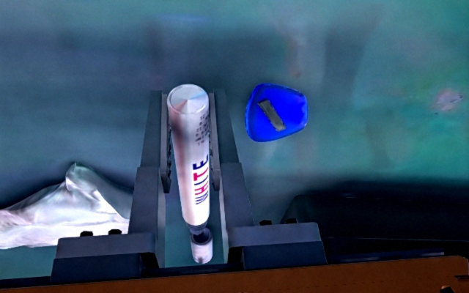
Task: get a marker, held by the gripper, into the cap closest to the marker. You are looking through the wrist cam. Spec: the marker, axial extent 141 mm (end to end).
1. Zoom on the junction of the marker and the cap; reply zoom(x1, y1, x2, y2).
zoom(160, 193, 260, 293)
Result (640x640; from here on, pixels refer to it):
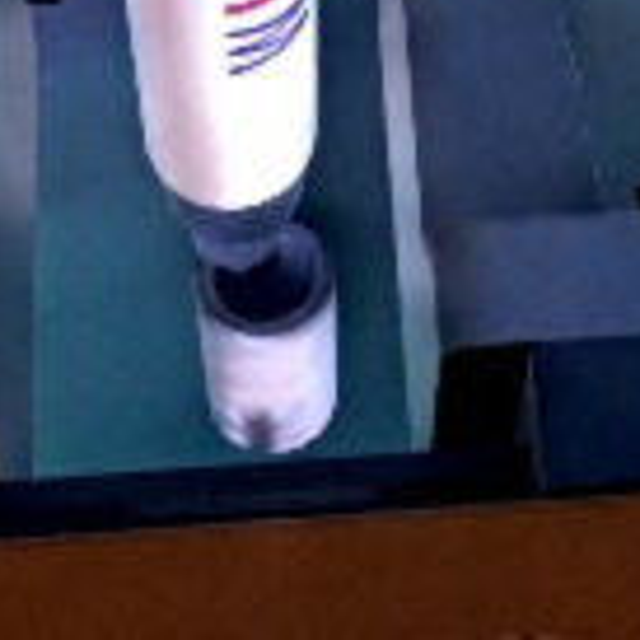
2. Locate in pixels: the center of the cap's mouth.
(264, 275)
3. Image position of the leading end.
(240, 265)
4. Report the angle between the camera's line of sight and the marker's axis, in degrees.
22°
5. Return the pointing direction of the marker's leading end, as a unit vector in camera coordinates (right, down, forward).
[-0.05, 0.56, 0.83]
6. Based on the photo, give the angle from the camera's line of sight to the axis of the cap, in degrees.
30°
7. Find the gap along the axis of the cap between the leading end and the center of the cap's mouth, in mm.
7 mm
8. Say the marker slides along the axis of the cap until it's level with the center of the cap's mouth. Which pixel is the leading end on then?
(243, 297)
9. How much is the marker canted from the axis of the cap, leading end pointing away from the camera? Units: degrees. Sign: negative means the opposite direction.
9
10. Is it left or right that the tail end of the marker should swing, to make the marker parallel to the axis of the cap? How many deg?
0°
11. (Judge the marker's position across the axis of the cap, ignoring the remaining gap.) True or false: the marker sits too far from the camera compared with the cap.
False
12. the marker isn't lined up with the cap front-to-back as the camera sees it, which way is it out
forward, toward the camera
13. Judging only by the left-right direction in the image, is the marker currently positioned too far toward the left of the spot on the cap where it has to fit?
Yes
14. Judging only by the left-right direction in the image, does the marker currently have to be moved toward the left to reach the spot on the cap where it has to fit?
No
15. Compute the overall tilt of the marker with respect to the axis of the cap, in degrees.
9°
